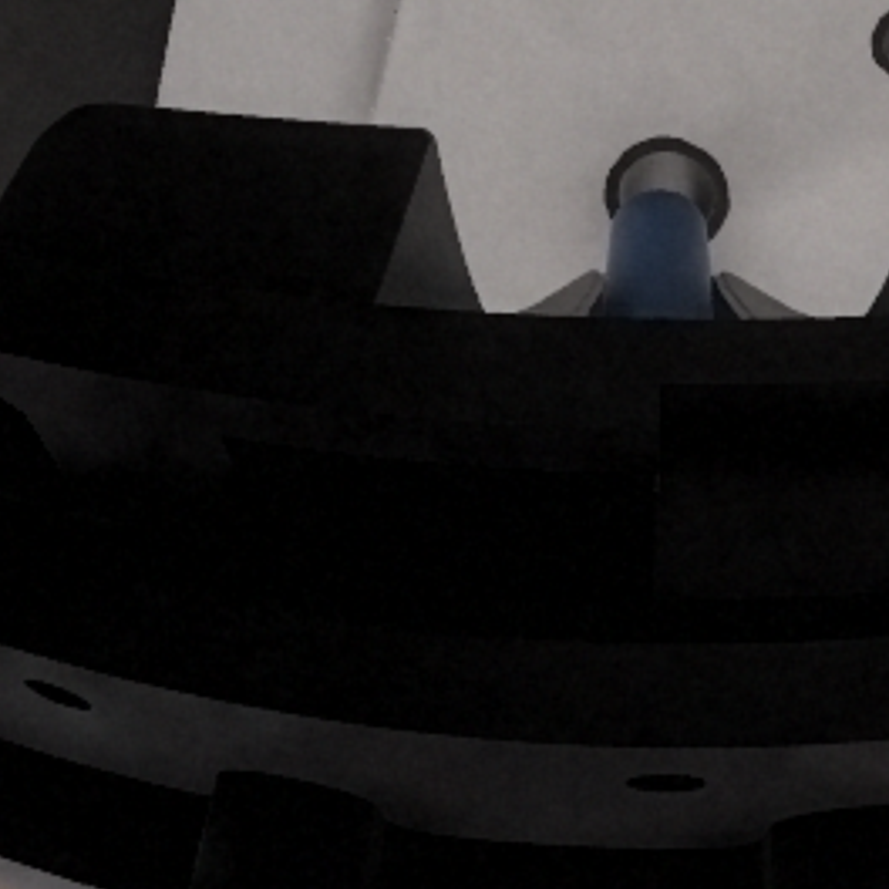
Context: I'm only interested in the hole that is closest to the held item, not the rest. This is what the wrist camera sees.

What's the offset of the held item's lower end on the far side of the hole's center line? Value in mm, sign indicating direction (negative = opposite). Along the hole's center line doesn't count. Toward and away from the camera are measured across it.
3.4
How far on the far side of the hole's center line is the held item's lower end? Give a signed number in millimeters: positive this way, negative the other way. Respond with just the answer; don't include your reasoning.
3.4
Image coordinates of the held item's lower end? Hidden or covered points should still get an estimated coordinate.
[658, 233]
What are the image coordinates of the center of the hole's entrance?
[666, 197]
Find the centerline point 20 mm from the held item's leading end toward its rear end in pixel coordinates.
[658, 281]
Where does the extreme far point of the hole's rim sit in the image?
[651, 240]
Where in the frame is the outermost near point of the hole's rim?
[682, 153]
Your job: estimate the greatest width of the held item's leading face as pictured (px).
97
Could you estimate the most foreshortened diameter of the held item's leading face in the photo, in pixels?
87
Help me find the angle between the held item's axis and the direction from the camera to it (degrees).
22
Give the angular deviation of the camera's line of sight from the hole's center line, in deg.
20
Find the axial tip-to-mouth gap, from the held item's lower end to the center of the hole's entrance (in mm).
8.6
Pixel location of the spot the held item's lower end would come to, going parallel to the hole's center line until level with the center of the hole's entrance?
[664, 216]
